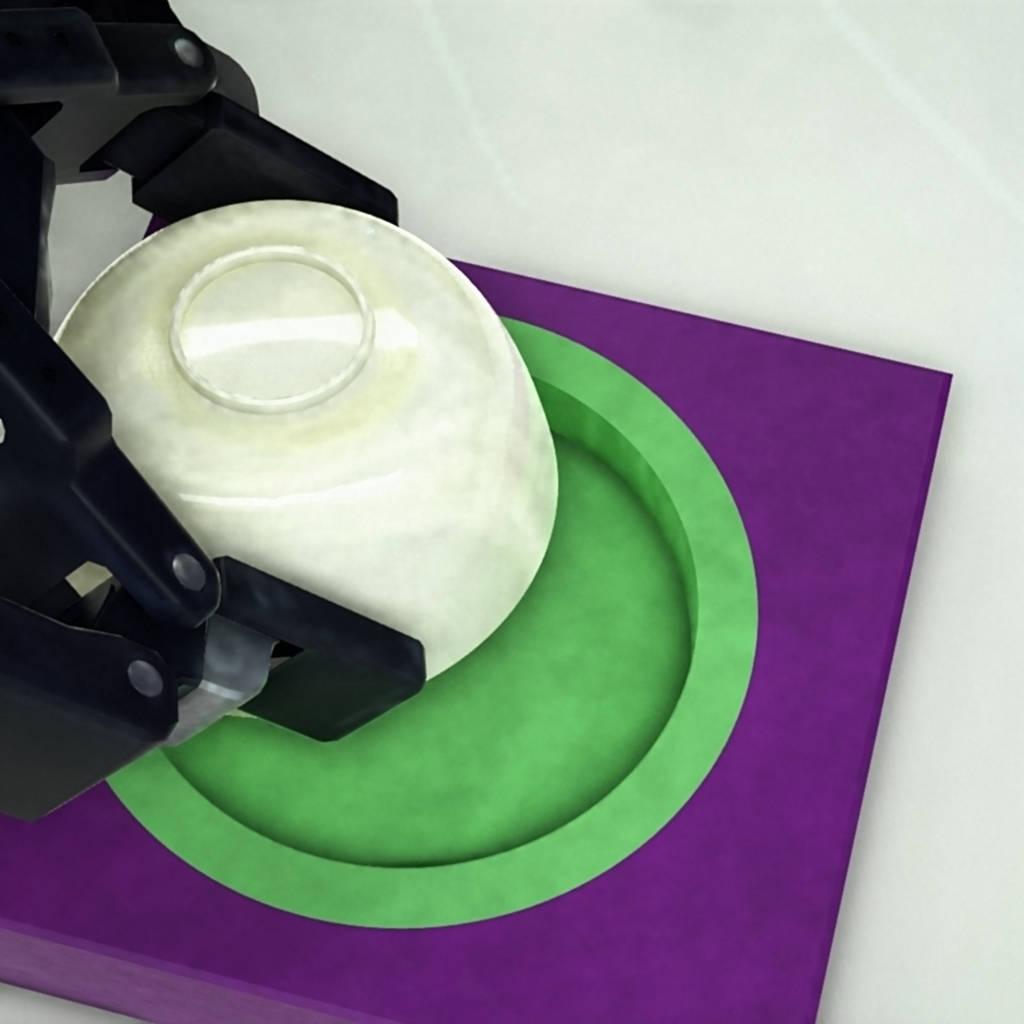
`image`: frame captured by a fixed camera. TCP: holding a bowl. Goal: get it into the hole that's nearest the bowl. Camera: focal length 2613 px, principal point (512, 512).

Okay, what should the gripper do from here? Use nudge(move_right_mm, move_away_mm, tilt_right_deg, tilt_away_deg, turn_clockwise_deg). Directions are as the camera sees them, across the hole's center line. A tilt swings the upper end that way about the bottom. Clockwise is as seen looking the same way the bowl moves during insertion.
nudge(17.1, -17.3, 0, -4, 0)
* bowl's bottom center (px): (286, 482)
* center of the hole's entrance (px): (408, 595)
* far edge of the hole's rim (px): (391, 352)
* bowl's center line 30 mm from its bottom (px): (277, 357)
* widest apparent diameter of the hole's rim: 580 px
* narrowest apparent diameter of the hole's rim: 512 px
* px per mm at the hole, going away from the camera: 5.9
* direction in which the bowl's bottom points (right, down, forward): [-0.03, 0.57, 0.82]
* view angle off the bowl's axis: 36°
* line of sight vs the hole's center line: 29°
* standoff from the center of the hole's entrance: 6 mm
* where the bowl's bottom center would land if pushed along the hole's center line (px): (288, 502)
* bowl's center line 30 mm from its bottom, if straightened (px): (276, 369)
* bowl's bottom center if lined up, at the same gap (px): (408, 576)
